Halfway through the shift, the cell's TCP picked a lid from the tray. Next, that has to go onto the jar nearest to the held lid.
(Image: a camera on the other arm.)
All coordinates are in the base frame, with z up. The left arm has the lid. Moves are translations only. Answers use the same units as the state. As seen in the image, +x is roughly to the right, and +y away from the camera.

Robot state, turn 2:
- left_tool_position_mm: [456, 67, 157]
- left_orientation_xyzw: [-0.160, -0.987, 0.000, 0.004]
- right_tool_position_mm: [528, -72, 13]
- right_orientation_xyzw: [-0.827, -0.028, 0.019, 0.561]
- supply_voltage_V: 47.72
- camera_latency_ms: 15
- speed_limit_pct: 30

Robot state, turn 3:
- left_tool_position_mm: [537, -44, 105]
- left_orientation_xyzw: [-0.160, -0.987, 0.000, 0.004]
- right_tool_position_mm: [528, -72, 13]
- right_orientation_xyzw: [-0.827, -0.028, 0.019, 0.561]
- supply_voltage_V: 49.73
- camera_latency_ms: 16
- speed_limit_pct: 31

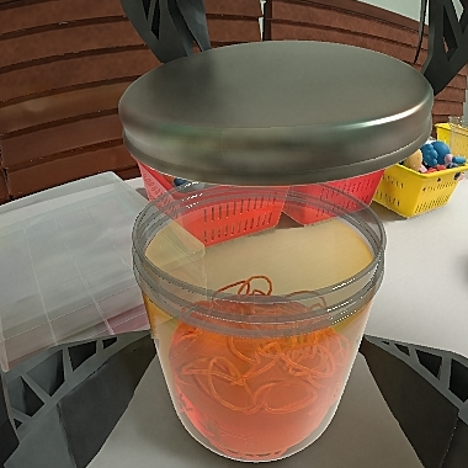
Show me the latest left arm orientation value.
[-0.160, -0.987, 0.000, 0.004]
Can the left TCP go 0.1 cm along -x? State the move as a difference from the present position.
[-1, 0, 0]
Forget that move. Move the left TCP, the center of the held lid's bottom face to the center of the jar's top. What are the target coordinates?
[533, -42, 69]
